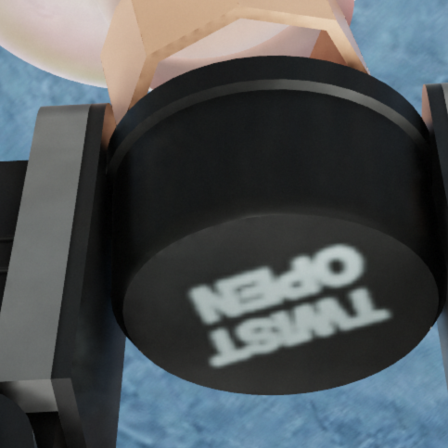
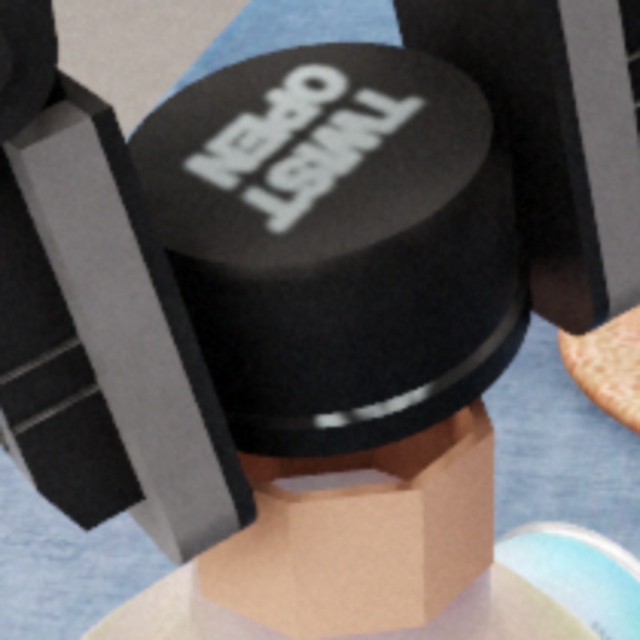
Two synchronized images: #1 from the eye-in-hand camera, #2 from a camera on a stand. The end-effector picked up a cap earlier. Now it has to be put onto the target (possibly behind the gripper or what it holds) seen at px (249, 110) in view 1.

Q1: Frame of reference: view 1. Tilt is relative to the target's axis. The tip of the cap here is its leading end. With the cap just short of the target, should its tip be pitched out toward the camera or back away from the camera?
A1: Back away from the camera
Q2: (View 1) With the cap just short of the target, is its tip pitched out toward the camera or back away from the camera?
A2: Out toward the camera
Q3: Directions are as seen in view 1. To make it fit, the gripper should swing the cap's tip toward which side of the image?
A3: Left
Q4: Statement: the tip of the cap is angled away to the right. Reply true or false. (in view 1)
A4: true
